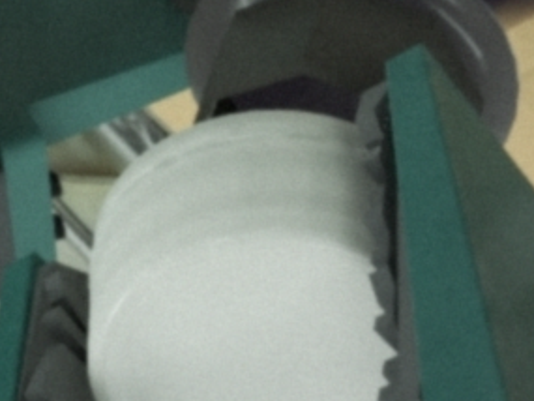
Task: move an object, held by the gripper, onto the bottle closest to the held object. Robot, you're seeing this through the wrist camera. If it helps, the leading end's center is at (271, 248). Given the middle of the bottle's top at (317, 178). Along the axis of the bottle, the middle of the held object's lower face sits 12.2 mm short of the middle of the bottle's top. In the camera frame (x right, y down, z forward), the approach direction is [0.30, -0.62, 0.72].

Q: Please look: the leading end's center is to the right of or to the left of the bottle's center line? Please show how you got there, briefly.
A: Leading end at (271, 248), bottle at (317, 178)
Gap along the axis ≈ 12.2 mm
Pushed straight on, it lands at (297, 171)
Its miss has a component of 21.4 px to the left
Scale that way ≈ 9.3 px/mm
Offset = 21.4 / 9.3 = 2.3 mm
=> Left
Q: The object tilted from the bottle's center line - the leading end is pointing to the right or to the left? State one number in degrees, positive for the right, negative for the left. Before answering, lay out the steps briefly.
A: Leading end at (271, 248)
10 mm back along its center line: (274, 315)
If it were straight, that would be at (248, 317)
The difference has a component of 24.3 px to the right
At about 10.14 px/mm, that's 24.3 / 10.14 = 2.4 mm
Its tail end leans asin(2.4 / 10) = 14° that way, so its leading end points to the left
=> -14
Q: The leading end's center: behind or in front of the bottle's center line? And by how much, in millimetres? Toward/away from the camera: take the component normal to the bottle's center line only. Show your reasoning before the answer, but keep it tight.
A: Leading end at (271, 248), bottle at (317, 178)
Gap along the axis ≈ 12.2 mm
Pushed straight on, it lands at (297, 171)
Its miss has a component of 0.8 px toward the viewer
Scale that way ≈ 6.65 px/mm
Offset = 0.8 / 6.65 = 0.1 mm
=> 0.1 mm in front
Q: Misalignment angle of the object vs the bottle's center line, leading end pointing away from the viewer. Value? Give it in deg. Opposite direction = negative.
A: +7
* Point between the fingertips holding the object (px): (268, 241)
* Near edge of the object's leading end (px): (311, 109)
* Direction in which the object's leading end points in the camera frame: [0.05, -0.59, 0.80]
